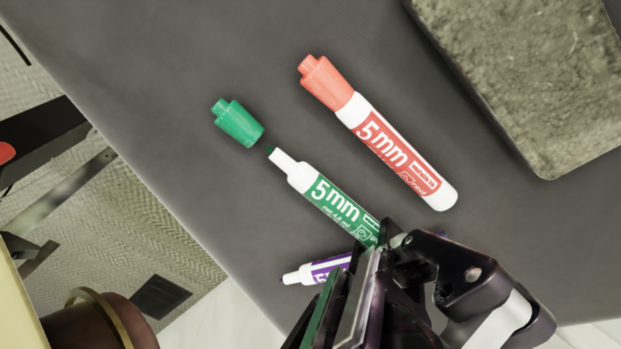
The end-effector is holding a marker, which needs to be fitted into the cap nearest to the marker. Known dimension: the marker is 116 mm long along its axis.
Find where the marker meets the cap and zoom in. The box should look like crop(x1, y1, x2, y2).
crop(220, 100, 320, 200)
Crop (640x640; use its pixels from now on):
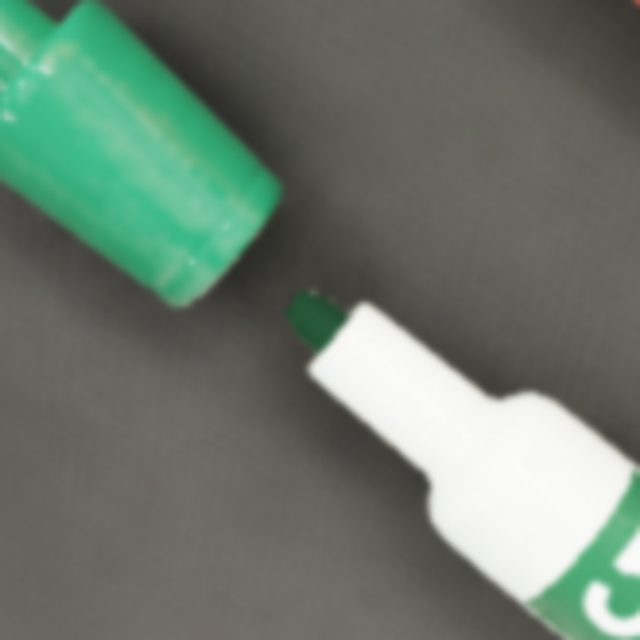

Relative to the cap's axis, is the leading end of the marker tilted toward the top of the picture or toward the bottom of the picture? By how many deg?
1° down

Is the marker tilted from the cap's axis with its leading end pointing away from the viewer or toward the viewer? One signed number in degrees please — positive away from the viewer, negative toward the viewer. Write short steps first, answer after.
Leading end at [292, 300]
30 mm back along its center line: [535, 499]
If it were straight, that would be at [520, 496]
The difference has a component of 16.2 px toward the viewer
At about 3.4 px/mm, that's 16.2 / 3.4 = 4.8 mm
Its tail end leans asin(4.8 / 30) = 9° that way, so its leading end points away from the viewer
Answer: 9

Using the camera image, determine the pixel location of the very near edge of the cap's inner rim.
[239, 254]

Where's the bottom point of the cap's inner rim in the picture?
[183, 301]

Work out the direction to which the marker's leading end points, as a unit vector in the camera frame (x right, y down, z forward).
[-0.76, -0.63, -0.19]

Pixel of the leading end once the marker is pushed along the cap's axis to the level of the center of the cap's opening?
[234, 251]
